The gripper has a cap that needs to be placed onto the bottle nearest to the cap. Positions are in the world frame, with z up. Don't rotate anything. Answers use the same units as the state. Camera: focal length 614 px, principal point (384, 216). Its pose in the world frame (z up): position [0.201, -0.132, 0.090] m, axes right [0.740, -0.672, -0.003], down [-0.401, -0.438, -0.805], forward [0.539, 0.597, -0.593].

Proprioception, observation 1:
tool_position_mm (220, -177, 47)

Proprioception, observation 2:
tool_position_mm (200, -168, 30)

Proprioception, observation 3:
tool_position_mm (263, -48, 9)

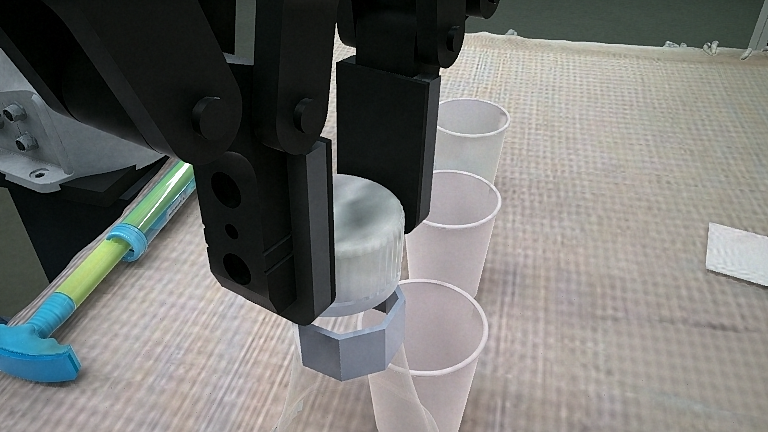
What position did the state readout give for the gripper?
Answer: (263, -48, 9)
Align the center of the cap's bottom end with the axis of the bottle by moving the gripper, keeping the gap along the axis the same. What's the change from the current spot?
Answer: (0, -5, 0)
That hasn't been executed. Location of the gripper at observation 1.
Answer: (220, -177, 47)
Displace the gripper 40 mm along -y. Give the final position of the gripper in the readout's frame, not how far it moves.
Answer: (263, -88, 9)
